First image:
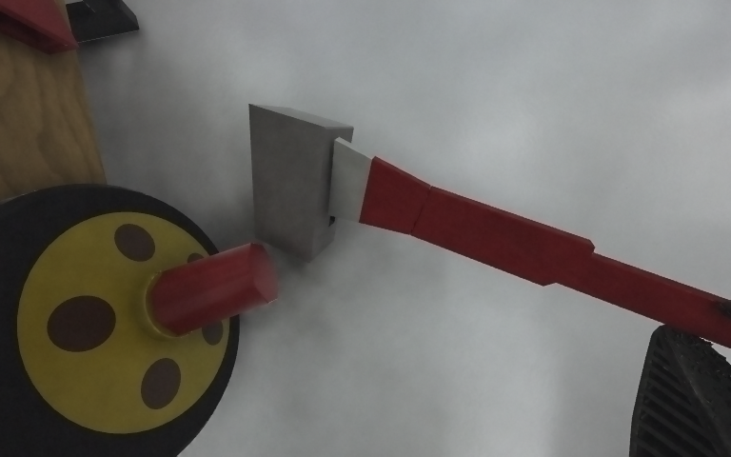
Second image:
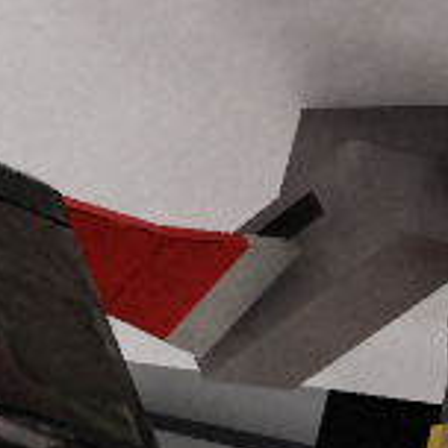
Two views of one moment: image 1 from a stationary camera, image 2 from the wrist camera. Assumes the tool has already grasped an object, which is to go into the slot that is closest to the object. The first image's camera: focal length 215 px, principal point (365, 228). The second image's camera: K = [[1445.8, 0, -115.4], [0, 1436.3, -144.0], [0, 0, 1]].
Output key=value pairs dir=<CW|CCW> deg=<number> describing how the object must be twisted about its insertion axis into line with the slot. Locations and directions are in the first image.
dir=CW deg=11
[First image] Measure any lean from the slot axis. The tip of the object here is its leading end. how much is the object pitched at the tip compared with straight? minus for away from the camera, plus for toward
+4°
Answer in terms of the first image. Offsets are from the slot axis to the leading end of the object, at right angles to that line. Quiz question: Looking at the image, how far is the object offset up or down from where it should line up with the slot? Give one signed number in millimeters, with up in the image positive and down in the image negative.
+3 mm
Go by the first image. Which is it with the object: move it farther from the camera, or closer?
Move it farther from the camera, 9 mm.
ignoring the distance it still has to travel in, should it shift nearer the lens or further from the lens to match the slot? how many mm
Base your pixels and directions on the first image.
further from the lens, 9 mm
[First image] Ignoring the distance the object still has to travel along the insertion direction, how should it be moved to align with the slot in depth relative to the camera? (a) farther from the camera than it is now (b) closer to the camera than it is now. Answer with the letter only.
a
